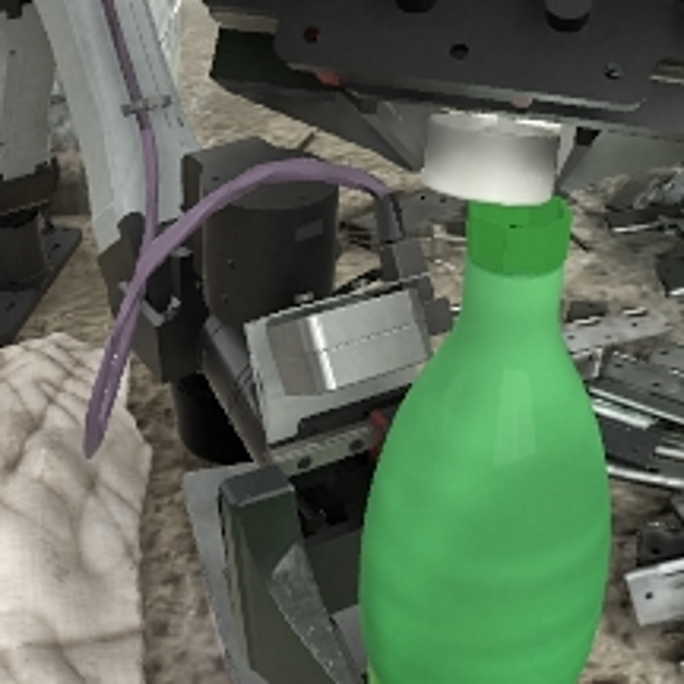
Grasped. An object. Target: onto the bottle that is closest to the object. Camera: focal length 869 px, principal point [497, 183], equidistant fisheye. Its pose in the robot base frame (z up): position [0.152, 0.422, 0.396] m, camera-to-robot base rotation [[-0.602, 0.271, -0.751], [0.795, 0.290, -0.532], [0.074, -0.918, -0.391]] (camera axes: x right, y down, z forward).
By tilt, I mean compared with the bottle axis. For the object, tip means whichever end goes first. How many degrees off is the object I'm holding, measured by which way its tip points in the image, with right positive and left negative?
-3.5°

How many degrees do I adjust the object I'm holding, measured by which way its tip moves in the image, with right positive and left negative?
3.5°

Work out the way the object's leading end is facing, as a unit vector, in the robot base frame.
[0.22, 0.08, -0.97]

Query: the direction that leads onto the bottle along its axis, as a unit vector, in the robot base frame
[0.00, 0.00, -1.00]

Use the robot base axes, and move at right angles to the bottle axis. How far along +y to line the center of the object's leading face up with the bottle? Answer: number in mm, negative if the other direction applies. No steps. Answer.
4.7

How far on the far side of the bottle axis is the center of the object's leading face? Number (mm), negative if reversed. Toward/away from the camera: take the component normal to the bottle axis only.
-3.7

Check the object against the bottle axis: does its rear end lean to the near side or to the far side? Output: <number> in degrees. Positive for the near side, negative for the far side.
-13.2

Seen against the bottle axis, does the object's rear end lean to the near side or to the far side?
far side

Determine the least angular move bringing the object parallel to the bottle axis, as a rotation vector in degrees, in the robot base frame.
[-5, 13, 0]

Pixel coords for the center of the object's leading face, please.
[485, 190]

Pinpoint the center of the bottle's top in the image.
[520, 207]

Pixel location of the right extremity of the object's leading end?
[551, 199]

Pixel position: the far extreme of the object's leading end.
[486, 179]

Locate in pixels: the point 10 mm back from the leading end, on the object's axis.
[491, 146]

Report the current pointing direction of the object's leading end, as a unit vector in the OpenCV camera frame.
[-0.14, 0.98, 0.17]

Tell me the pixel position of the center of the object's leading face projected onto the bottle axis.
[521, 186]

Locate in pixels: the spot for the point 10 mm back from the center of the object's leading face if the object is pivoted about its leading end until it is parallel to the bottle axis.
[488, 148]

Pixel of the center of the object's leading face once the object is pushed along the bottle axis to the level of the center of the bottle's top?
[483, 210]
